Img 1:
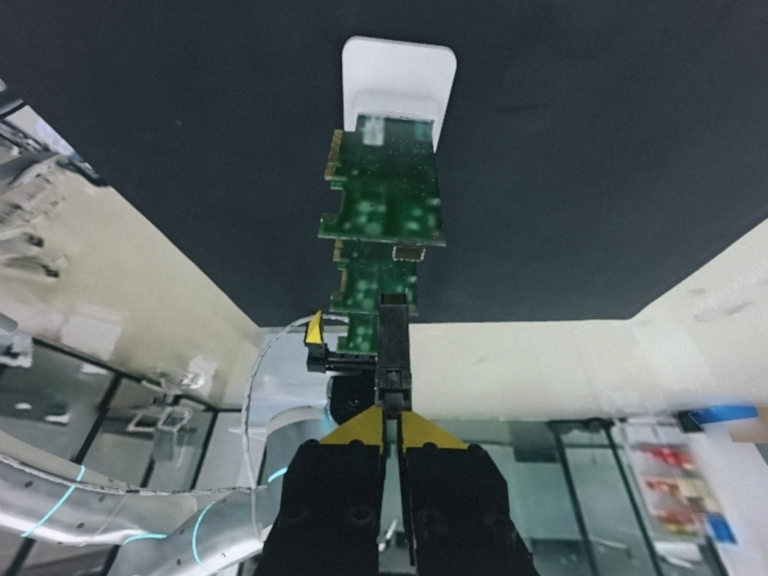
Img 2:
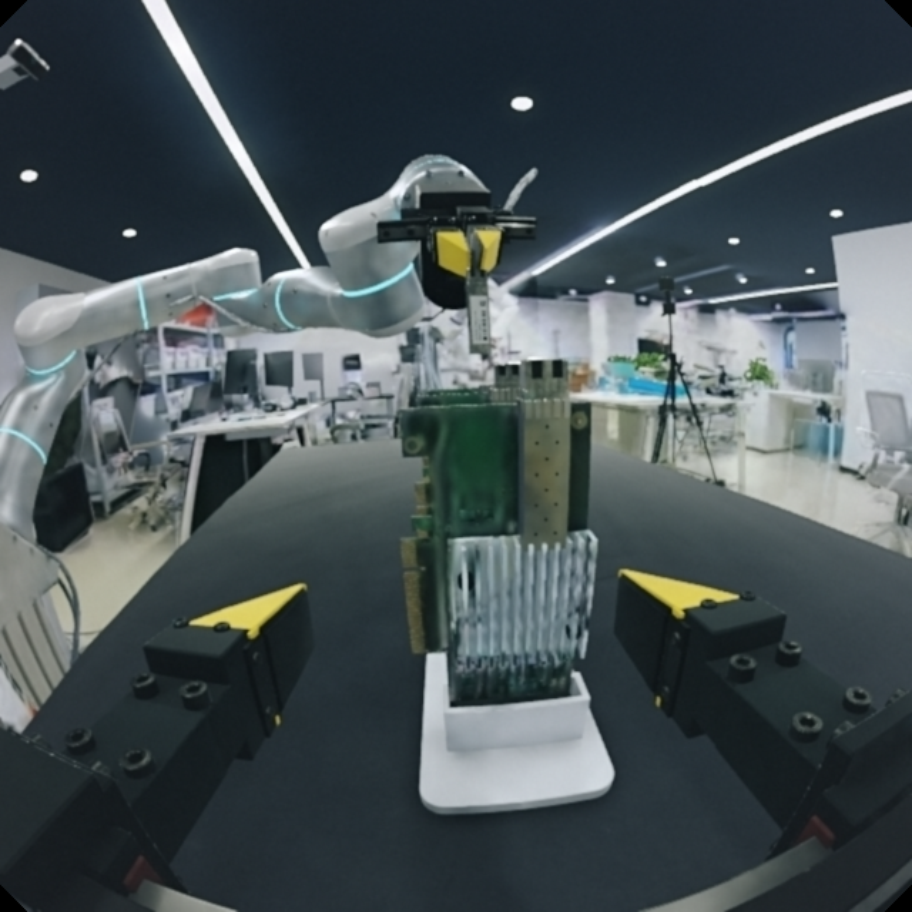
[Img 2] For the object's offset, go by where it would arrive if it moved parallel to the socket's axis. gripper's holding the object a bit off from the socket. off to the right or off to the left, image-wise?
to the left
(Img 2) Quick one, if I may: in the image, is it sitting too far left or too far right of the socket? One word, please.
left
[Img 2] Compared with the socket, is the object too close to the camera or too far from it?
Too close
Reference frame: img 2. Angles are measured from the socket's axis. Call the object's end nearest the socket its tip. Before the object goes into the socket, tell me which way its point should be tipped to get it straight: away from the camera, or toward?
Away
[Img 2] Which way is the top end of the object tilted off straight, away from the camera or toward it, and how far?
Away from the camera, 4 degrees
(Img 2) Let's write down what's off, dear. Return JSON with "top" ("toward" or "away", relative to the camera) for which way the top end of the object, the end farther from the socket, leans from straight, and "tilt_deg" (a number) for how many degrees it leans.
{"top": "away", "tilt_deg": 4}
